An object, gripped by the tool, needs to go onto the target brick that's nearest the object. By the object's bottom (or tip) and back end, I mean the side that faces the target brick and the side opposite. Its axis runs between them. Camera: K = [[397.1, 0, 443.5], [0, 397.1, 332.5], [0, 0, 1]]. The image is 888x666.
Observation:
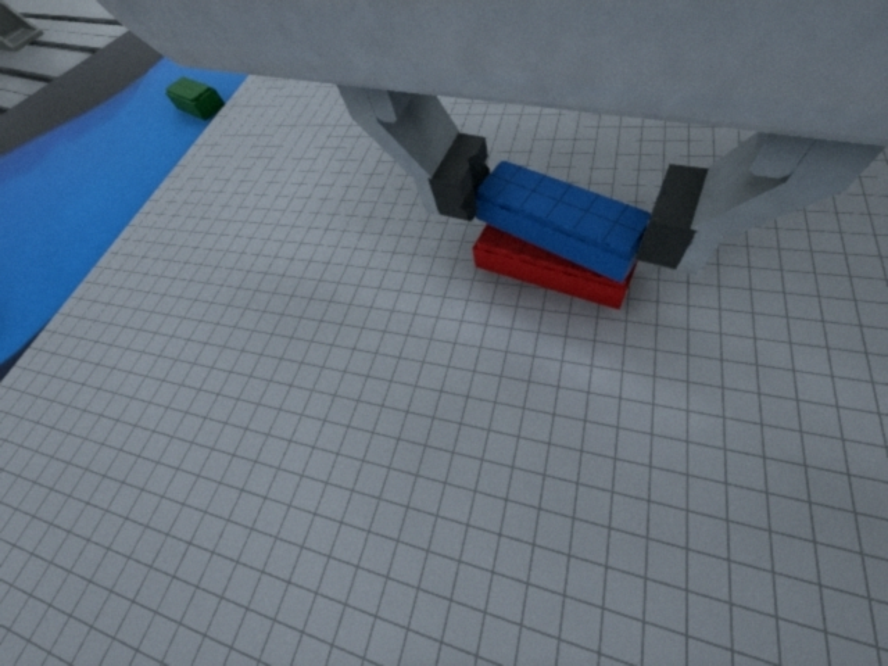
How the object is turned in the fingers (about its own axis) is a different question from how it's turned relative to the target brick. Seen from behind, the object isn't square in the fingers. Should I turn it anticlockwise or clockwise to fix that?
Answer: anticlockwise

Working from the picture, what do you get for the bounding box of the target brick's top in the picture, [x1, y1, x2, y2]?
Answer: [474, 211, 639, 284]

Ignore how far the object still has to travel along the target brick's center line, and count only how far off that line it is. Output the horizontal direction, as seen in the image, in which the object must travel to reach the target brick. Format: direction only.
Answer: left

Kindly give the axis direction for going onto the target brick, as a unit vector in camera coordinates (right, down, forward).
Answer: [0.18, 0.48, 0.86]

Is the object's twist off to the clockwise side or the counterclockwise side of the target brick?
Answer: clockwise

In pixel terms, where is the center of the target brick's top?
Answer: (553, 244)

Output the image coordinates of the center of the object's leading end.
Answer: (556, 228)

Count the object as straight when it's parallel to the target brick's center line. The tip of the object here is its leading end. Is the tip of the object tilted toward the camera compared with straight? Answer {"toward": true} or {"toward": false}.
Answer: {"toward": false}

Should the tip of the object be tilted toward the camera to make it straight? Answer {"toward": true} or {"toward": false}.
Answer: {"toward": true}

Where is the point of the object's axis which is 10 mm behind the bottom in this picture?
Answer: (558, 204)

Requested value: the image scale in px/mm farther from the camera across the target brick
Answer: 2.6

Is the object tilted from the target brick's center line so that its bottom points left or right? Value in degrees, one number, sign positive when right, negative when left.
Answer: +1

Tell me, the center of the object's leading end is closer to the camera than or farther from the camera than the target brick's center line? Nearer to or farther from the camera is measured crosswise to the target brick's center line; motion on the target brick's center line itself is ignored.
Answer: farther

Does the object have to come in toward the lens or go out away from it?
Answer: in

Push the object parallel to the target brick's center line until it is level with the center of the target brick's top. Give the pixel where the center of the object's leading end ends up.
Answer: (556, 237)

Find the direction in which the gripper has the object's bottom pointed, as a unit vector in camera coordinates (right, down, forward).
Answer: [0.21, 0.41, 0.89]

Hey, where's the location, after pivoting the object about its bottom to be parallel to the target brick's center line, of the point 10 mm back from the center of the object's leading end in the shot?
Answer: (559, 202)

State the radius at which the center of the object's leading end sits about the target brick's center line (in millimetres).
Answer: 2.8 mm
